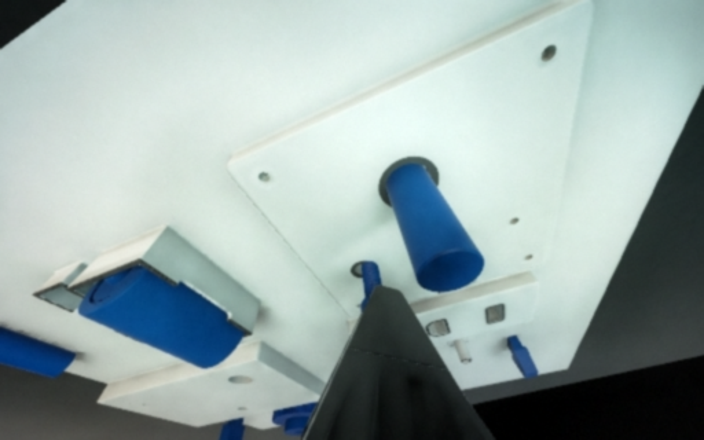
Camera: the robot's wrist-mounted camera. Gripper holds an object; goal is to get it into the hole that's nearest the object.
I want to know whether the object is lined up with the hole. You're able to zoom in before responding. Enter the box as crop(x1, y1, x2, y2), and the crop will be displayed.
crop(290, 200, 430, 340)
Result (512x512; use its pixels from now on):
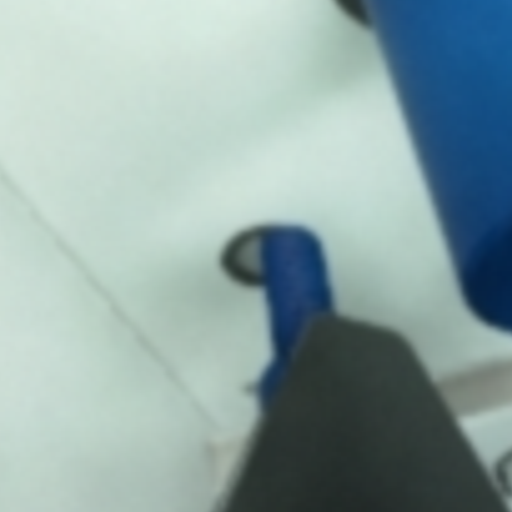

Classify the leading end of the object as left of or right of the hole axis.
right

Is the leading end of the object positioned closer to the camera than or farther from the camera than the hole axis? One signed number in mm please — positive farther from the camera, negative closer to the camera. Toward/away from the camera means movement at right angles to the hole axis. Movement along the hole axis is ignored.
-2

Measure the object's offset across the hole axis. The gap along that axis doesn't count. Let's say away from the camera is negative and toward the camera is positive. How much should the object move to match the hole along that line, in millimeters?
-2 mm

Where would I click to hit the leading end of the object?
[291, 246]

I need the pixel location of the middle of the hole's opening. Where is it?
[269, 257]

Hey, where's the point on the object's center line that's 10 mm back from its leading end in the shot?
[300, 307]

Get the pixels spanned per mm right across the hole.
7.5

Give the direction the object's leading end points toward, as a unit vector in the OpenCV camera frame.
[-0.06, -0.58, 0.81]

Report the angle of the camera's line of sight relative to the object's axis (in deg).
47

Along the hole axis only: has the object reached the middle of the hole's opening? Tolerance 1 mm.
yes

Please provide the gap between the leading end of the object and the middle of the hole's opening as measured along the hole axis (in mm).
1

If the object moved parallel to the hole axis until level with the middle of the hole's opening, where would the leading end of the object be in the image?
[290, 242]
